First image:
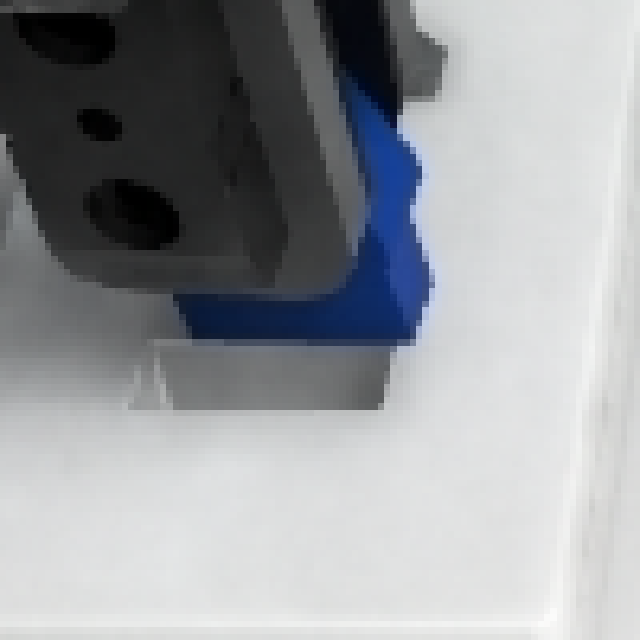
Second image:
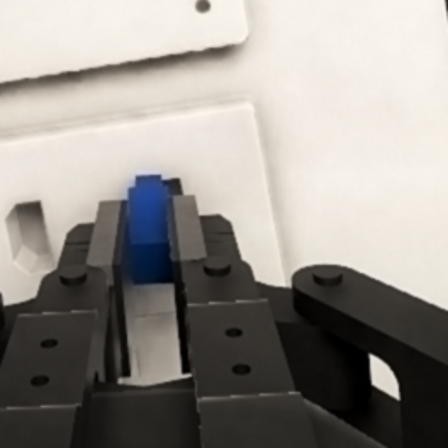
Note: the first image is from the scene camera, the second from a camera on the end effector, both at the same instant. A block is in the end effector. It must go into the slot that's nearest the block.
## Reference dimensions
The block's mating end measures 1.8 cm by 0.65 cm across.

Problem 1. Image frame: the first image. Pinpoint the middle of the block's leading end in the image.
(313, 311)
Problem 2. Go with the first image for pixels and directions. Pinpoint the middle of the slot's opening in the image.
(261, 374)
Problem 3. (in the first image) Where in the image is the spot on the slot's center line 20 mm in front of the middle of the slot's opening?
(205, 169)
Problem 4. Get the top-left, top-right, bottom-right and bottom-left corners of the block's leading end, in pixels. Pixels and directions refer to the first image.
(215, 280), (434, 281), (414, 344), (191, 342)
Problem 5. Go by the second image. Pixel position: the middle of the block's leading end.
(150, 209)
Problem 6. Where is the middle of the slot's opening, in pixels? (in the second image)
(172, 217)
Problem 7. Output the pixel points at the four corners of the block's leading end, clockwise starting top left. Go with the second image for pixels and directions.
(135, 175), (161, 174), (165, 242), (140, 243)
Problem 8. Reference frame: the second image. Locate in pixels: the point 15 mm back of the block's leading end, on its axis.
(151, 239)
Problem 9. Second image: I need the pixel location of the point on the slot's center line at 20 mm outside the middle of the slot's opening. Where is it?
(169, 251)
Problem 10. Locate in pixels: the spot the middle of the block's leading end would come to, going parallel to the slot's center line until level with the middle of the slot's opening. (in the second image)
(151, 206)
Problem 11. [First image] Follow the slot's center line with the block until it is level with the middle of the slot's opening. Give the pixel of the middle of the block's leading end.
(317, 331)
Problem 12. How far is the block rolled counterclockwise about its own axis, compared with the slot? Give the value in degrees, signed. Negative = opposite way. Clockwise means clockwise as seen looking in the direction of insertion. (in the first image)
-7
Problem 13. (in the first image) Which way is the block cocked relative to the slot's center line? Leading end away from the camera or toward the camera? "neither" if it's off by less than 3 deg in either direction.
neither
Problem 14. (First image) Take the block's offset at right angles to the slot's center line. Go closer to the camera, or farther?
Closer.
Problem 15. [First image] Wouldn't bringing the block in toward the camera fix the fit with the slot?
Yes
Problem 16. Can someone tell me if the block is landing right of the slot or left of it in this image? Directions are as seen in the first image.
It's landing right of it.
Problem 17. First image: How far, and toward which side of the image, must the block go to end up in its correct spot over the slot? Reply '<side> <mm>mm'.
left 5mm
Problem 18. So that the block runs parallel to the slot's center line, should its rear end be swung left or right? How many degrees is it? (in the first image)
right, 6 deg
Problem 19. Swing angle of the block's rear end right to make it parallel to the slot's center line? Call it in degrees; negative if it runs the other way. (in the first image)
6
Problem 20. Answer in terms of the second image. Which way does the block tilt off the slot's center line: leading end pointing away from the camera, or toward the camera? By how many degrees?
toward, 4 deg
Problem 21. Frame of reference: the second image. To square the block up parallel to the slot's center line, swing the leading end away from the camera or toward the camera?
away
